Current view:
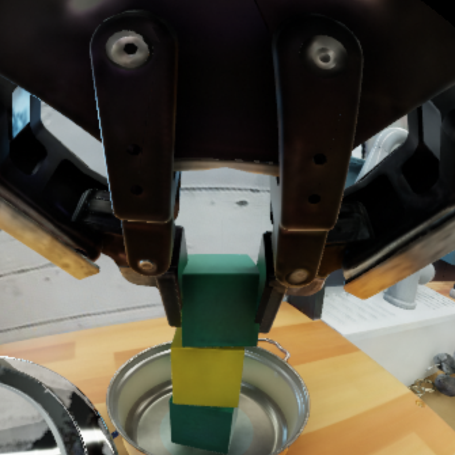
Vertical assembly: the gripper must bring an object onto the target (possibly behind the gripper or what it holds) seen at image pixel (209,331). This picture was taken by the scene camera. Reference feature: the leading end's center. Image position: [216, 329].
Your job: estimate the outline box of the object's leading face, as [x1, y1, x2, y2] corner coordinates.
[182, 314, 257, 348]
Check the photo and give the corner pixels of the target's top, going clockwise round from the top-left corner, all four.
[179, 315], [241, 318], [245, 350], [169, 347]
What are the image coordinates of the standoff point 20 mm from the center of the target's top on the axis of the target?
[209, 286]
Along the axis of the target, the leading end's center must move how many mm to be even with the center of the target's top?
1 mm
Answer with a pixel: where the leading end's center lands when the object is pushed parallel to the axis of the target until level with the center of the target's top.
[216, 332]
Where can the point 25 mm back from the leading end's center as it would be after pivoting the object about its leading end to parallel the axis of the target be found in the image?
[218, 272]
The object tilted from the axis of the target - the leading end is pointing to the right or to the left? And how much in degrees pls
0 degrees
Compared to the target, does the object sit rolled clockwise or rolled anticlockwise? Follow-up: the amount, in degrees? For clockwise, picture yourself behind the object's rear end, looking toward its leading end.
anticlockwise, 6 degrees
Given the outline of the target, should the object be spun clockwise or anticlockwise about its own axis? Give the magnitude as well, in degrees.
clockwise, 6 degrees
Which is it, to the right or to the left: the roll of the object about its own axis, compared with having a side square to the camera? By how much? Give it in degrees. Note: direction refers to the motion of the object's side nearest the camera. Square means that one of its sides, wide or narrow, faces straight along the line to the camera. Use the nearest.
right, 6 degrees
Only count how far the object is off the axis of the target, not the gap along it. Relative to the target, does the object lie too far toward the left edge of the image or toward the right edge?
It lies too far toward the right edge.
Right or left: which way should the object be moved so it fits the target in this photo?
left
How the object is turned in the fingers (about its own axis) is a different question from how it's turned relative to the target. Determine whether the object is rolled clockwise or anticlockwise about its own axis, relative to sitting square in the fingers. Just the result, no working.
anticlockwise
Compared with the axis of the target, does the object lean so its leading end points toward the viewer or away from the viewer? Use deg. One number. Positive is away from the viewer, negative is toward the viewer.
1
